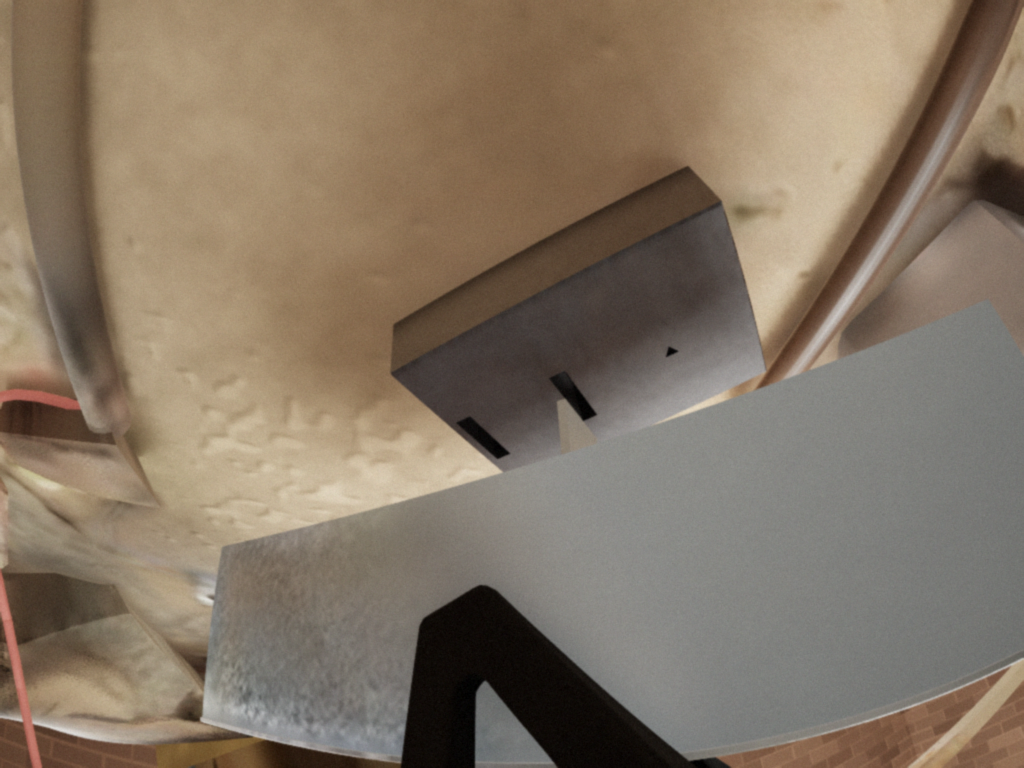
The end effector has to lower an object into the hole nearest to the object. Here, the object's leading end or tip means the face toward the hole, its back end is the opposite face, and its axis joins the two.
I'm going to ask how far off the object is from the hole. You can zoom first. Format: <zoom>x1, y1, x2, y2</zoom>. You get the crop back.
<zoom>370, 178, 960, 768</zoom>
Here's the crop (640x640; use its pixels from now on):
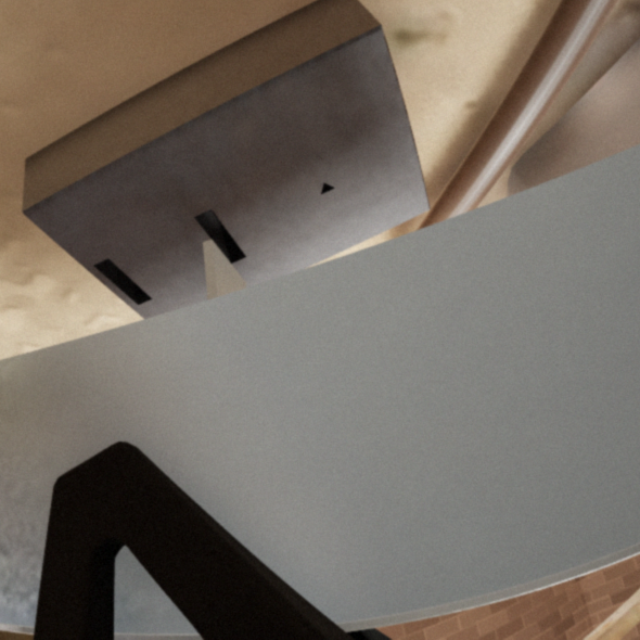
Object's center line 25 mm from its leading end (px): [235, 343]
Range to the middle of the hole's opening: 17.3 cm
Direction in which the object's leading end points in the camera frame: [-0.03, -0.78, 0.62]
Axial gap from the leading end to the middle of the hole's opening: 16 mm
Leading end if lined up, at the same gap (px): [232, 279]
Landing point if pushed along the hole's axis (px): [214, 220]
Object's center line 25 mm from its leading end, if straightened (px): [245, 339]
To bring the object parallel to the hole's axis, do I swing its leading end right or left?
Left
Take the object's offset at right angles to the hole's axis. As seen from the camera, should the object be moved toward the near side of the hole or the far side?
far
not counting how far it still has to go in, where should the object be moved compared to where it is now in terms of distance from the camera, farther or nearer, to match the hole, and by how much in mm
farther, 9 mm
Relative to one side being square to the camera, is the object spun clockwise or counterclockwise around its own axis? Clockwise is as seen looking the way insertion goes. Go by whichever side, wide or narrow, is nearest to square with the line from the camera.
Counterclockwise
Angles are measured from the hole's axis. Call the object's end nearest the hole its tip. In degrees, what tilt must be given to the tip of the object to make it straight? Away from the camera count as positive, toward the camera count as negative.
+3°
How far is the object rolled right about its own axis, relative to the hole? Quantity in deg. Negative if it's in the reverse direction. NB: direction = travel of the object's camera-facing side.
0
